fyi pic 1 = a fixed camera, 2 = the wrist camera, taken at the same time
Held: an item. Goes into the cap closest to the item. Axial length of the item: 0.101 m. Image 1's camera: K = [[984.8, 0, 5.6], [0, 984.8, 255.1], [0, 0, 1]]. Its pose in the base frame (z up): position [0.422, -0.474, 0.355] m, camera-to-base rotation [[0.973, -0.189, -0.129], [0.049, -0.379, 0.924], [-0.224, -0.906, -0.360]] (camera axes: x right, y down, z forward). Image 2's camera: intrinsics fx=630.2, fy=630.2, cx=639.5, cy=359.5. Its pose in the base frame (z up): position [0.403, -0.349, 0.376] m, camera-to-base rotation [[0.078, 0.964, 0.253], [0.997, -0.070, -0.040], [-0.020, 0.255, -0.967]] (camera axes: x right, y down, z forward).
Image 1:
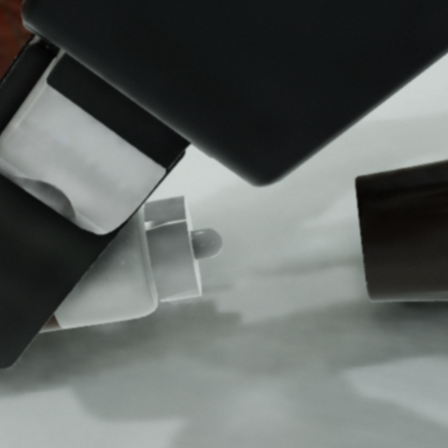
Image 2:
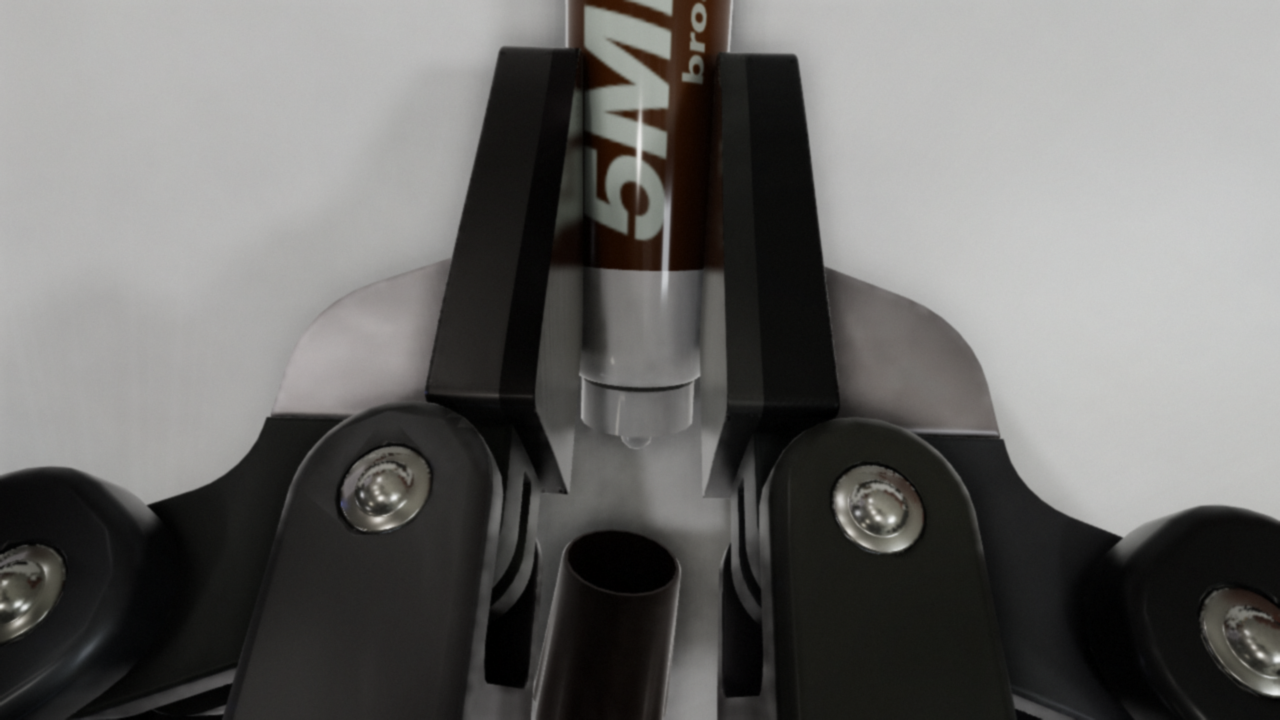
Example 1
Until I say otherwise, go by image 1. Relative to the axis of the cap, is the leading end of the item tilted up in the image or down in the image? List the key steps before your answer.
Leading end at (223, 240)
10 mm back along its center line: (146, 252)
If it were straight, that would be at (147, 248)
The difference has a component of 3.9 px down in the image
At about 7.5 px/mm, that's 3.9 / 7.5 = 0.5 mm
Its back end leans asin(0.5 / 10) = 3° that way, so its leading end points up in the image
=> Up
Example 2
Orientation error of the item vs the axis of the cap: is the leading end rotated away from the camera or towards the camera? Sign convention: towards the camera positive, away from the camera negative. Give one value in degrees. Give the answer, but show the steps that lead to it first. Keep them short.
If it were straight, the item would be seen about 97° from end-on
It's seen about 91° from end-on
Its back end leans 97 - 91 = 6° towards the camera, so its leading end points away from the camera
=> -6
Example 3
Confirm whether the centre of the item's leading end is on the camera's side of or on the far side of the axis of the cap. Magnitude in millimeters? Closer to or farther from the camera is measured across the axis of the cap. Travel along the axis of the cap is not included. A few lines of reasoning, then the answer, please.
Image 1: leading end at (223, 240), cap at (361, 239)
Image 2: leading end at (636, 447), cap at (622, 559)
Let g be the gap along the axis, d the offset away from image 1's camera, and s the offset downward in image 1
s ≈ -1.8 mm
In image 1 it looks 16.9 mm out along the axis: 1.0 g + 0.01 d = 16.9
In image 2 it looks -0.4 mm across the axis (right is positive): 0.9 d - 0.43 s = -0.4
Solving: g = 16.9 mm, d = -1.3 mm
=> Camera's side, 1.3 mm
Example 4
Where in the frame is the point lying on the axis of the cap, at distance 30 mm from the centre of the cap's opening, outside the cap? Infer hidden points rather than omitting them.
(128, 263)
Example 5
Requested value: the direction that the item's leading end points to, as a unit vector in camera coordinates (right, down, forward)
[0.96, -0.16, -0.23]
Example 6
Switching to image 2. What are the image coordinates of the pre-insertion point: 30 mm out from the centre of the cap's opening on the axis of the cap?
(655, 341)
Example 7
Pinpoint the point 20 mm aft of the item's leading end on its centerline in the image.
(640, 284)
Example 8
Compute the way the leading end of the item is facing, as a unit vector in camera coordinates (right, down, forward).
[-0.03, 0.97, 0.24]
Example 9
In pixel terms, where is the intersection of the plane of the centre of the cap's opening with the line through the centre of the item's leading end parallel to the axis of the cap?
(617, 568)
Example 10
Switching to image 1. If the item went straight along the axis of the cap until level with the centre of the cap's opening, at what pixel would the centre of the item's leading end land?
(360, 225)
